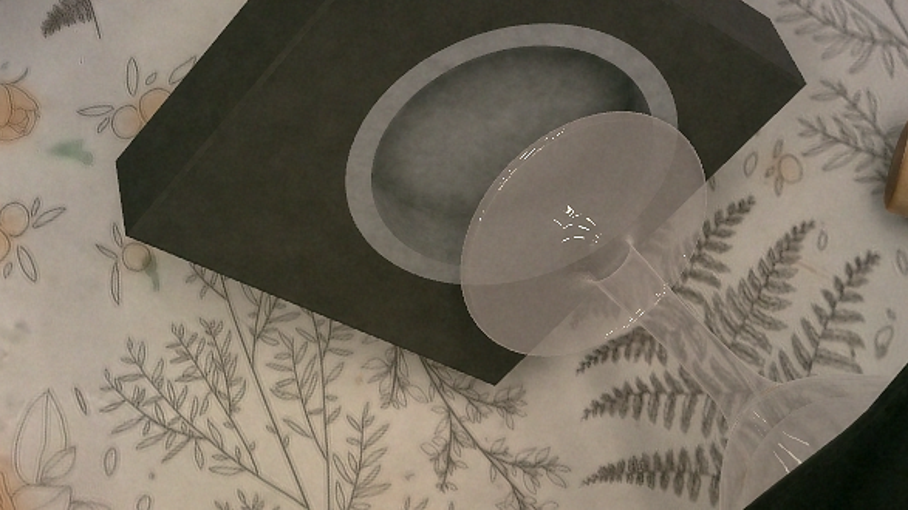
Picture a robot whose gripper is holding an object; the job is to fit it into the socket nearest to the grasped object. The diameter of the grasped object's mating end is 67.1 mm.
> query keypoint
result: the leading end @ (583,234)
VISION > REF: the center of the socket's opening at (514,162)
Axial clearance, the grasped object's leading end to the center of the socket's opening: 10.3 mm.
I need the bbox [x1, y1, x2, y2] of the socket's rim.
[372, 45, 653, 267]
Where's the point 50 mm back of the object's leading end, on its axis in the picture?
(695,347)
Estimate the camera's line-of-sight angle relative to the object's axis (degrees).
44°
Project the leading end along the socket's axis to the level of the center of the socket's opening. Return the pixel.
(572,206)
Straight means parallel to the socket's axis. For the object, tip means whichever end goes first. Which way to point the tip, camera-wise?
Toward the camera.
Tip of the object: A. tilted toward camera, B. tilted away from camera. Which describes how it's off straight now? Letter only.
B
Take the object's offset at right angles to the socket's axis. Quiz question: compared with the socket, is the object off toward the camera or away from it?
Away from it
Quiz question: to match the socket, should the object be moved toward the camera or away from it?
Toward it
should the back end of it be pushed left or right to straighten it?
left
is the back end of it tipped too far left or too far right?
right
